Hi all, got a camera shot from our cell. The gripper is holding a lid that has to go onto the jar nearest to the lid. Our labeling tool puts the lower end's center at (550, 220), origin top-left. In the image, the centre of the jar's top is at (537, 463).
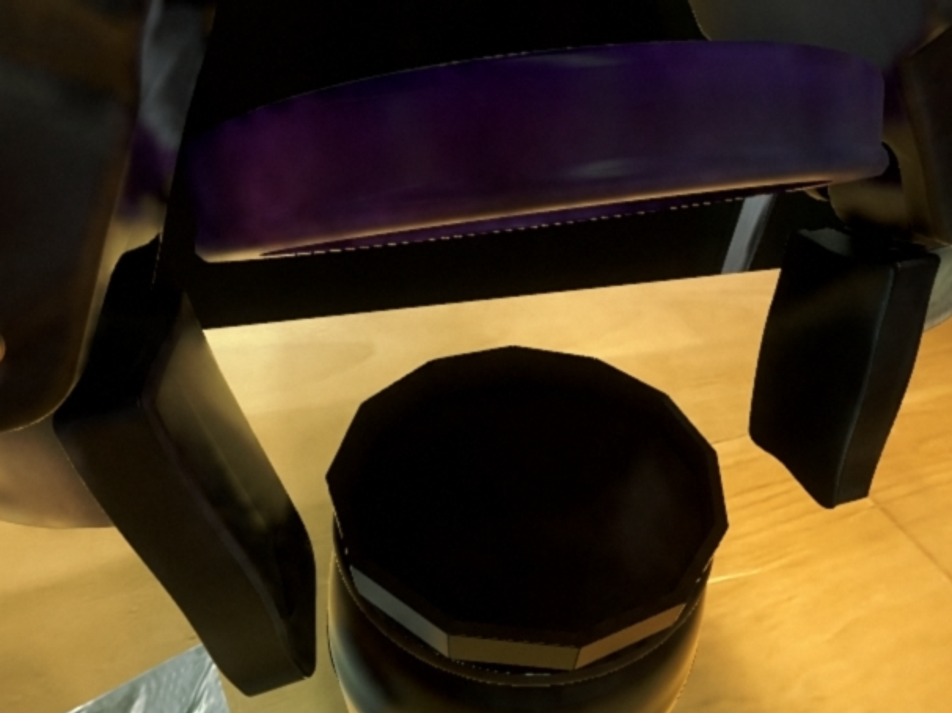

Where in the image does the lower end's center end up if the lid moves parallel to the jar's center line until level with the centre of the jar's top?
(525, 454)

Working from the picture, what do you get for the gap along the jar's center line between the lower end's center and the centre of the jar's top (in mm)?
38 mm

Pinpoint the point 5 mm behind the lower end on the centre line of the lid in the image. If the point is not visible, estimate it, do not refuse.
(543, 170)

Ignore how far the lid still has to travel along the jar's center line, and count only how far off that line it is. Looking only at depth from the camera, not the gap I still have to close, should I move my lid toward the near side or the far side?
Toward the near side.

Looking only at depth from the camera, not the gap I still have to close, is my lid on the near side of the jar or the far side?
It's on the far side.

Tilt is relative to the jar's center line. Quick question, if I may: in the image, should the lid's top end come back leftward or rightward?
It should come back 15° rightward.

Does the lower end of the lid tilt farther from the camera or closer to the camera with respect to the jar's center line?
closer

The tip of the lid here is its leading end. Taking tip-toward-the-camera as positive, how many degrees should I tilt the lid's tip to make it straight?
-25 degrees

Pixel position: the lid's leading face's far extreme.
(577, 221)

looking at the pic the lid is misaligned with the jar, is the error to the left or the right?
to the left

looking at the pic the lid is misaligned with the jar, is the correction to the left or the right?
to the right

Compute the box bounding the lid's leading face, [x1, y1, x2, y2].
[199, 171, 887, 262]

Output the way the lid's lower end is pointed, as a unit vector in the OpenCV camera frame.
[0.12, 0.93, 0.36]

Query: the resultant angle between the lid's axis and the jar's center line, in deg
29°
